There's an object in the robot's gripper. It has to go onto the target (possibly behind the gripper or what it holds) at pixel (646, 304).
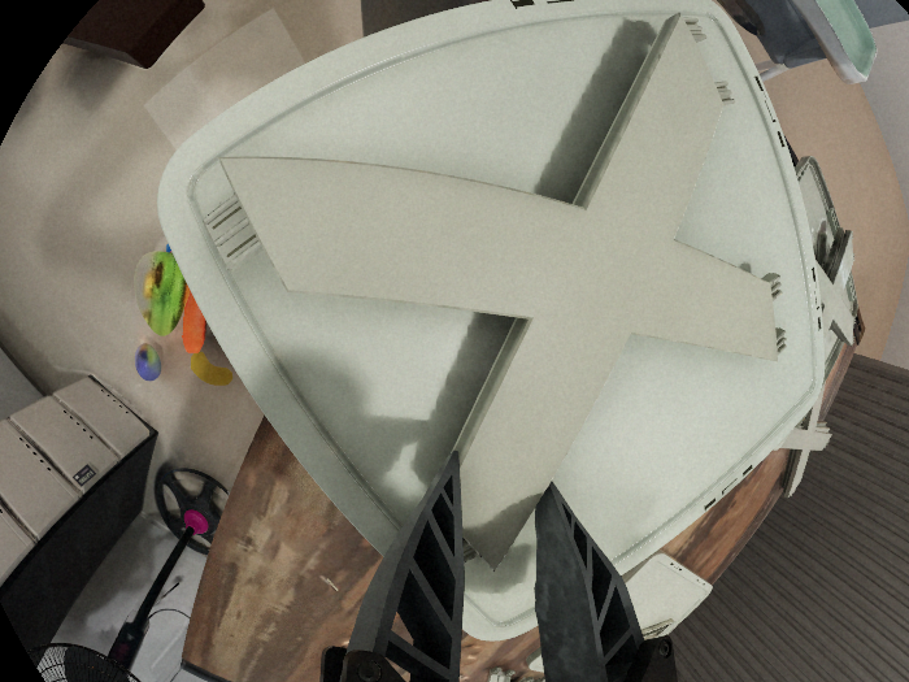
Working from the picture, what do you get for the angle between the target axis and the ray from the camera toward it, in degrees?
38 degrees

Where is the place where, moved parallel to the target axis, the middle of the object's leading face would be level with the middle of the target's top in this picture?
(580, 271)

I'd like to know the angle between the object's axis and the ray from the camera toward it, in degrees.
32 degrees

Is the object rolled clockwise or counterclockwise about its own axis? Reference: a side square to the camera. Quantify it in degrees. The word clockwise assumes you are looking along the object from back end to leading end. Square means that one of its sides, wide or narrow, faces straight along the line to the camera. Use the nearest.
Counterclockwise, 31 degrees

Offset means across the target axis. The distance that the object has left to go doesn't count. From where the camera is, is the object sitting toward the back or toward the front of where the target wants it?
front

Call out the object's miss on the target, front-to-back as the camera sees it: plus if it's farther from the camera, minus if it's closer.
-27.8 mm

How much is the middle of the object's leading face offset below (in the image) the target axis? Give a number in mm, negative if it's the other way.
-8.4

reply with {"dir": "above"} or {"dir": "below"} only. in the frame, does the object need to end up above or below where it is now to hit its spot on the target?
{"dir": "below"}

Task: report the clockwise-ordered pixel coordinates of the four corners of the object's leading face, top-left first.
(197, 188), (681, 20), (775, 346), (463, 569)

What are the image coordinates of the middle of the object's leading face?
(594, 271)

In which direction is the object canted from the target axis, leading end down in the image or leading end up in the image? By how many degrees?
Up, 3 degrees

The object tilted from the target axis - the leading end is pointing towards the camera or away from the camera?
Towards

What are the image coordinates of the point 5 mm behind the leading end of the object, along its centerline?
(603, 272)

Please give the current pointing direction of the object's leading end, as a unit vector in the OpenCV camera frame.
[-0.30, -0.31, 0.90]

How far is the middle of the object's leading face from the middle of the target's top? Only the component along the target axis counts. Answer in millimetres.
8.9 mm
